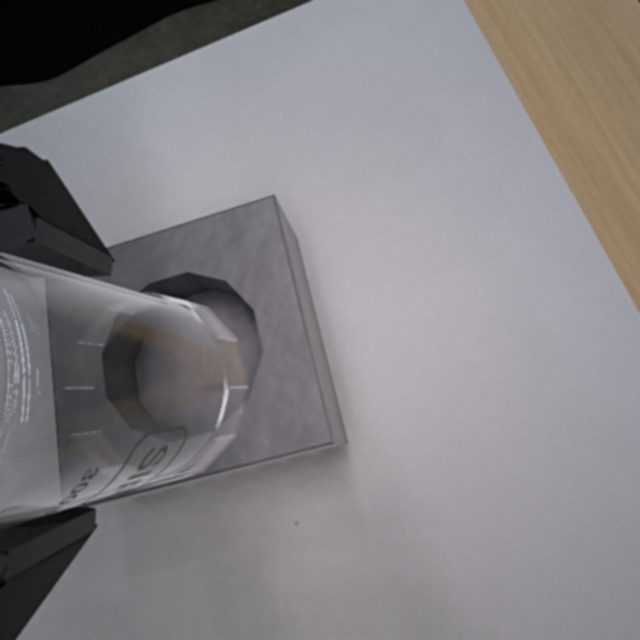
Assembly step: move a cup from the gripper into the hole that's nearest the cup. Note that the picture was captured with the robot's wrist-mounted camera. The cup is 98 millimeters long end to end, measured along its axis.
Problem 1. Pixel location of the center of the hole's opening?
[179, 353]

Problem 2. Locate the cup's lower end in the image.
[166, 387]

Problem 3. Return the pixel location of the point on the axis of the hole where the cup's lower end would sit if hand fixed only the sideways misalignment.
[170, 349]

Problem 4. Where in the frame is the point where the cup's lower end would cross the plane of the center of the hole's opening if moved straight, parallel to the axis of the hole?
[175, 389]

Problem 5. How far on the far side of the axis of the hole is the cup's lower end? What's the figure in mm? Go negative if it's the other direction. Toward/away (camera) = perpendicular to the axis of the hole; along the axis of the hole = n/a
-4.4

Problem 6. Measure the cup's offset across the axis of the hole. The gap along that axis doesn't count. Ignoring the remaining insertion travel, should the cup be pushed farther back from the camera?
Yes.

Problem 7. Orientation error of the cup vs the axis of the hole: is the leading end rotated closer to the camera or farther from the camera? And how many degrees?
4.9 deg closer
